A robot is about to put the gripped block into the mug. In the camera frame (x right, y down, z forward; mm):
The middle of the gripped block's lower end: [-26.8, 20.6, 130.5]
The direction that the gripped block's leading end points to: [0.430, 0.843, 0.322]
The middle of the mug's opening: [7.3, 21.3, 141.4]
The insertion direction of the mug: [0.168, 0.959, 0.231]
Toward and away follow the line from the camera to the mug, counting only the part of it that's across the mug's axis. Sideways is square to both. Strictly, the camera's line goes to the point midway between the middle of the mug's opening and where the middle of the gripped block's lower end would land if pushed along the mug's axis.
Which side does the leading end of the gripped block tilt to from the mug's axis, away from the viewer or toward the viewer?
Away
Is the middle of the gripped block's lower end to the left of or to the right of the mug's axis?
Left
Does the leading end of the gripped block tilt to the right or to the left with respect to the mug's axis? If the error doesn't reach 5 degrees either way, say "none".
Right
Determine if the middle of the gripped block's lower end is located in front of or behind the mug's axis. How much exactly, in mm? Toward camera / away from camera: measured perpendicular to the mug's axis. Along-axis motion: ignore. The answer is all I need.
6 mm in front
